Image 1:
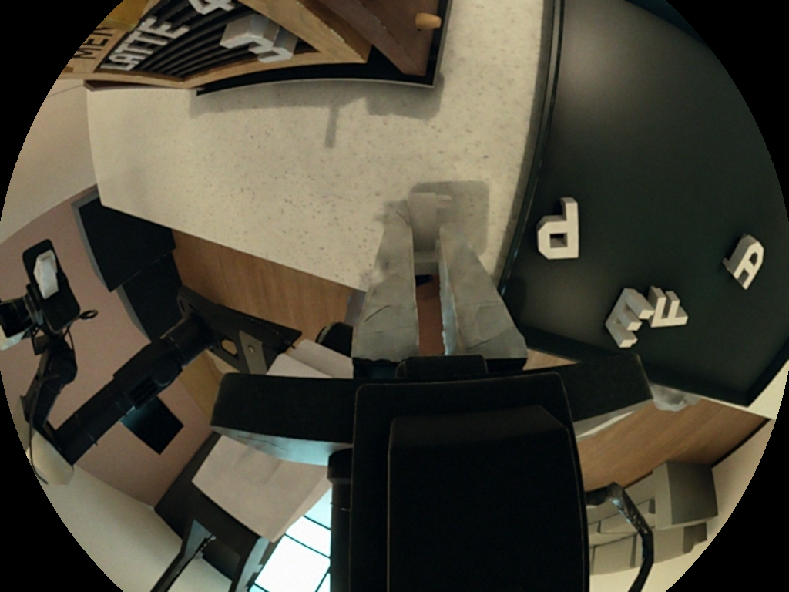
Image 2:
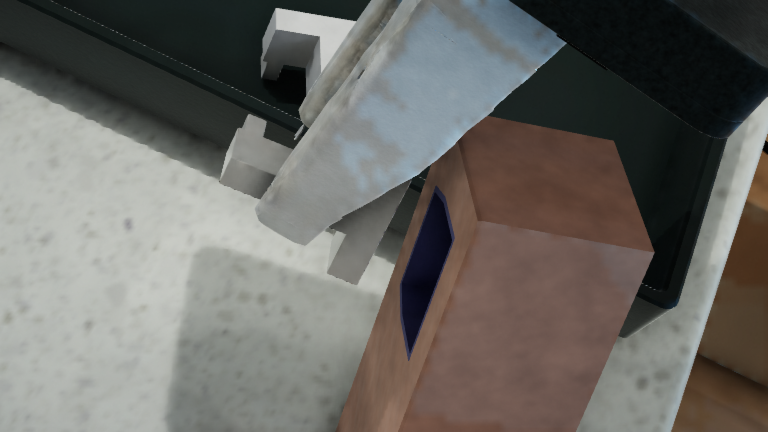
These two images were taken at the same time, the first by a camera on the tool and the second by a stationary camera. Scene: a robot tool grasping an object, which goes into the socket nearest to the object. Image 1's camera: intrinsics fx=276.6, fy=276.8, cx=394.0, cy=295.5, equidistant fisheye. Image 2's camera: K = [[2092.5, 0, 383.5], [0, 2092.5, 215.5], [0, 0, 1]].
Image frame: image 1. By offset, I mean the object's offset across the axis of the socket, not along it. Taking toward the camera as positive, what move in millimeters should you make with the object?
-4.4 mm

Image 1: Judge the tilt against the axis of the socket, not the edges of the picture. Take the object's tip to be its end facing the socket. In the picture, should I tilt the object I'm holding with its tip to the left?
No

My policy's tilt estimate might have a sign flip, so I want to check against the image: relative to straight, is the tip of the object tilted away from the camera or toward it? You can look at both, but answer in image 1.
The tip is tilted away from the camera.

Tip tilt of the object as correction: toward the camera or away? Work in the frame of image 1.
As correction, the tip should be tilted 7.4° toward the camera.

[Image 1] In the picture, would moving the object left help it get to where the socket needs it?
Yes
